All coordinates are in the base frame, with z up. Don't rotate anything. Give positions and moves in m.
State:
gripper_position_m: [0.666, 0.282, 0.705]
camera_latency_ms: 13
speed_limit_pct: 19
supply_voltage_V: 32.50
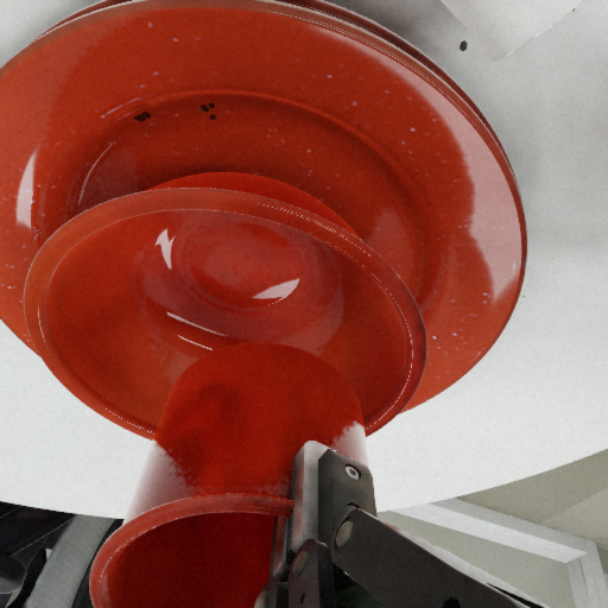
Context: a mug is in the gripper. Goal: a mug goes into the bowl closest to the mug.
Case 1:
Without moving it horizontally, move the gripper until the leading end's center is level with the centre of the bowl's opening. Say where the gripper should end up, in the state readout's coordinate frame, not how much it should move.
[0.666, 0.282, 0.685]

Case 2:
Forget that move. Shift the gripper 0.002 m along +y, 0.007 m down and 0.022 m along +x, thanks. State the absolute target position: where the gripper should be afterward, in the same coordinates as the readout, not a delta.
[0.688, 0.284, 0.698]
